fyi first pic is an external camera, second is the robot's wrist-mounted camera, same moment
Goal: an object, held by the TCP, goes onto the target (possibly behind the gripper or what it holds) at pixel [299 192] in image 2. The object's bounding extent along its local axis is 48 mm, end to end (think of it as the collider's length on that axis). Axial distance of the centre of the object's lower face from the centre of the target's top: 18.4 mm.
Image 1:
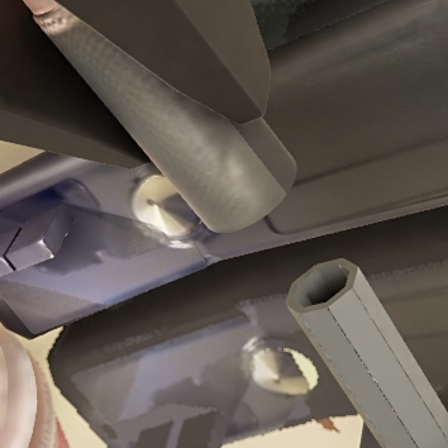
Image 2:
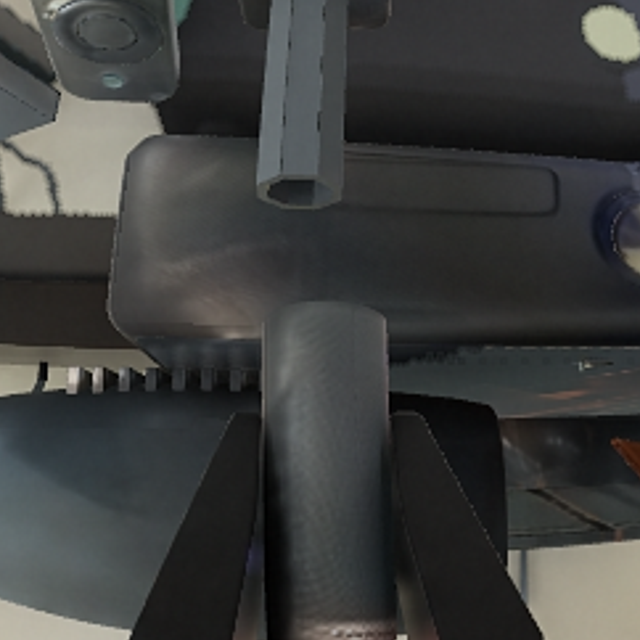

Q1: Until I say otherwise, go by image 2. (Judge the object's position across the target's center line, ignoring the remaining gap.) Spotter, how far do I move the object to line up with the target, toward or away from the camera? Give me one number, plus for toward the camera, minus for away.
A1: +3.3 mm
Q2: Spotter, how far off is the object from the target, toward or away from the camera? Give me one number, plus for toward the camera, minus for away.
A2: -3.3 mm
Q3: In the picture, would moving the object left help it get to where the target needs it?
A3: Yes
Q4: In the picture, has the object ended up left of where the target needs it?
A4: No
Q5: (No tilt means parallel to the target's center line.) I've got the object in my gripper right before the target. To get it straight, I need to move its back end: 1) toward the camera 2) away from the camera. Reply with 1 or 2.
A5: 2
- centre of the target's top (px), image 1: (320, 285)
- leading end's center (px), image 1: (249, 192)
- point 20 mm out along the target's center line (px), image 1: (259, 189)
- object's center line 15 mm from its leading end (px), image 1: (195, 124)
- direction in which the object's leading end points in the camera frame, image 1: [0.61, 0.65, 0.46]
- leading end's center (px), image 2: (324, 324)
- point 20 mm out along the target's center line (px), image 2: (295, 330)
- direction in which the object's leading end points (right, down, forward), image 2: [-0.06, -0.90, 0.44]
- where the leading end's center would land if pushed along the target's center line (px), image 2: (326, 202)
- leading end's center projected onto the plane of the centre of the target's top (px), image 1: (304, 276)
